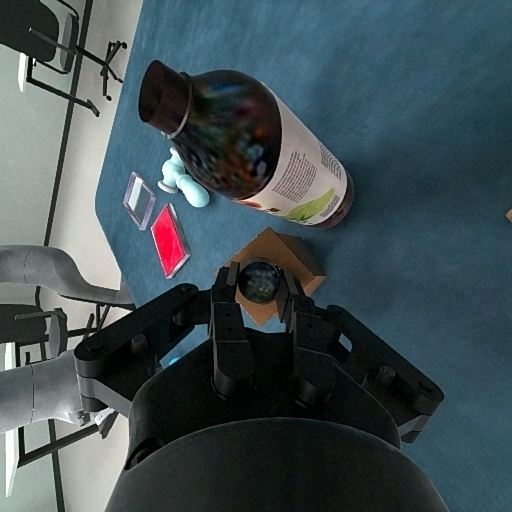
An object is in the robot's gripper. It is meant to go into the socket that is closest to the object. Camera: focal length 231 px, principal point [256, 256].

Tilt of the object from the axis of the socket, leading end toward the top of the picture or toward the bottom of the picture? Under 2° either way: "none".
up

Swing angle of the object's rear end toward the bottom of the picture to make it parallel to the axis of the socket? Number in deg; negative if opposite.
-15

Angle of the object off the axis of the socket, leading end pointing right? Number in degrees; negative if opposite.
-3

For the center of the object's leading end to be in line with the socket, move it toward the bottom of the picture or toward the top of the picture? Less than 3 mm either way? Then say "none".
down

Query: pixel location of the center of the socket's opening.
[263, 282]

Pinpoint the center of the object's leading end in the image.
[258, 276]

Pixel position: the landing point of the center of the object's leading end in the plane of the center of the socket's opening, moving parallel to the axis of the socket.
[258, 275]
